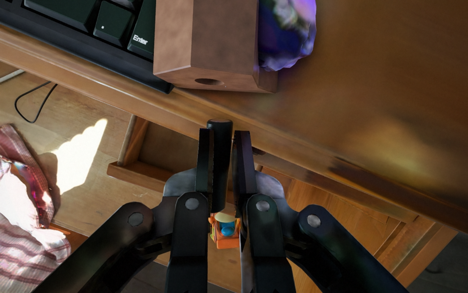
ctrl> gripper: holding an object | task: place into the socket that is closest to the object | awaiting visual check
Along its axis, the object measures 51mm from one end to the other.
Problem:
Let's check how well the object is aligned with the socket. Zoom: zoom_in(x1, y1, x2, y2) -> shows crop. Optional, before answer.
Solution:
zoom_in(160, 50, 340, 230)
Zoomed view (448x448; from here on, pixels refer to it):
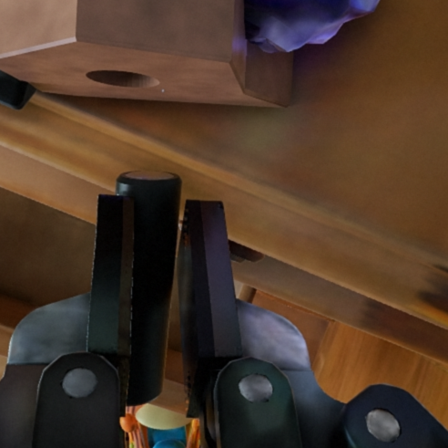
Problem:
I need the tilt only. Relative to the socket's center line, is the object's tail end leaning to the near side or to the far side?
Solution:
Far side
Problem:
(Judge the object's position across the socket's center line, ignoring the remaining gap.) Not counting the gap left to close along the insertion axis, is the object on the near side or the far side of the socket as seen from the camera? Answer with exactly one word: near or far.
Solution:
near
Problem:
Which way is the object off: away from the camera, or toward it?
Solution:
toward
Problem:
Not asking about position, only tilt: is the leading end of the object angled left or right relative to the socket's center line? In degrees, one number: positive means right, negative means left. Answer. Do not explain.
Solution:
0
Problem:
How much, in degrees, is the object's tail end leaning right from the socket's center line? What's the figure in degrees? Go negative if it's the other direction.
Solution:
0
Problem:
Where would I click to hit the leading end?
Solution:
(149, 174)
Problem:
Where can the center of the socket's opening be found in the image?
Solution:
(123, 79)
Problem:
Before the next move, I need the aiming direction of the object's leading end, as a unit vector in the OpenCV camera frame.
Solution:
[0.06, -0.96, -0.26]
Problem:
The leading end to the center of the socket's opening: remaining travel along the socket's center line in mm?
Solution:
19.2 mm
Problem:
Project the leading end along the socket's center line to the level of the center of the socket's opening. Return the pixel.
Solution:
(154, 79)
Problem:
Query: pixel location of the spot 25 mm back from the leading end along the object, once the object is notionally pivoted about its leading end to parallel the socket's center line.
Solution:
(143, 296)
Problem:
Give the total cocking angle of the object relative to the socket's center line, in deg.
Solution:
14
